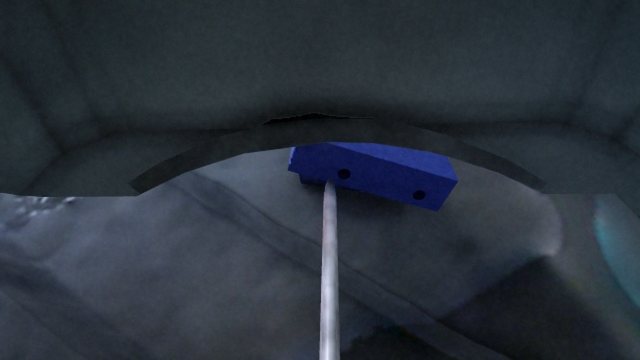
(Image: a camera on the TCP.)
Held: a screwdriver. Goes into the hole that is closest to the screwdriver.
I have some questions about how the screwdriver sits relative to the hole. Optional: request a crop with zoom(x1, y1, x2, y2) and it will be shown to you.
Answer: zoom(280, 130, 380, 230)
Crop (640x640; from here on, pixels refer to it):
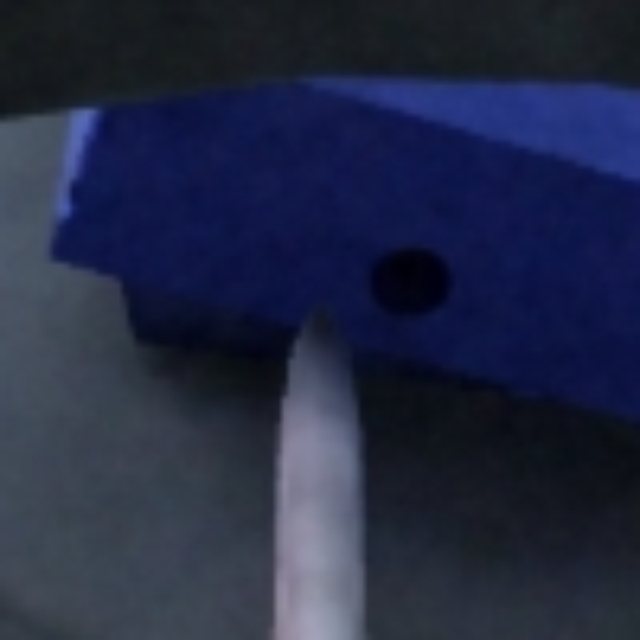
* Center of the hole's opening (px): [410, 282]
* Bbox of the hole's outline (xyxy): [368, 247, 452, 316]
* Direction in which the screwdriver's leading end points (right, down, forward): [0.02, -0.54, 0.84]
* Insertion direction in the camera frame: [0.03, -0.59, 0.81]
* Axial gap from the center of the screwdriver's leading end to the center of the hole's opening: 7.5 mm
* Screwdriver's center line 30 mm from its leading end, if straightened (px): [318, 574]
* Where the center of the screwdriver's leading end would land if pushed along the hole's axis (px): [320, 257]

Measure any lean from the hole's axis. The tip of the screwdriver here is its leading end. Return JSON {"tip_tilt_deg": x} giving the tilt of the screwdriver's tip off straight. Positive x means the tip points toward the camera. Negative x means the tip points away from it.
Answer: {"tip_tilt_deg": -4}

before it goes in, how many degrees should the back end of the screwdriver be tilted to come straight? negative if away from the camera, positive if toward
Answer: -4°

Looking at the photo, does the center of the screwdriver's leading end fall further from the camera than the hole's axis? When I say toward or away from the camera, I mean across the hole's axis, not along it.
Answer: No

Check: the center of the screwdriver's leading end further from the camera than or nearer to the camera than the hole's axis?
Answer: Nearer
